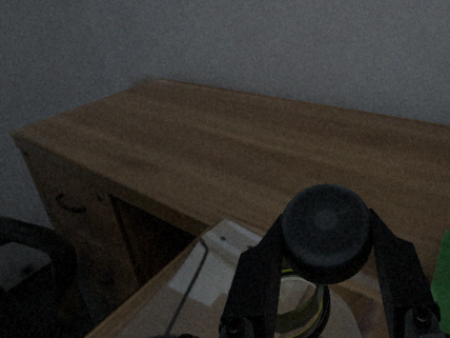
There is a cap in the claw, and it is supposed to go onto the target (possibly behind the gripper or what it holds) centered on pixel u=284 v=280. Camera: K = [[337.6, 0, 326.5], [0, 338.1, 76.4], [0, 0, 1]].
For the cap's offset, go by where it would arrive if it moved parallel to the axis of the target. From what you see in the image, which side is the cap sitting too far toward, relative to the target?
The right
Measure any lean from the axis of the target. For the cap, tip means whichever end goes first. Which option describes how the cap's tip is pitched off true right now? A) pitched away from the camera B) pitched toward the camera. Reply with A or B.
A
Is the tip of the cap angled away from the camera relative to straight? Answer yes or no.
yes
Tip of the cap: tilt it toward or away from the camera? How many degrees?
Toward, 17°
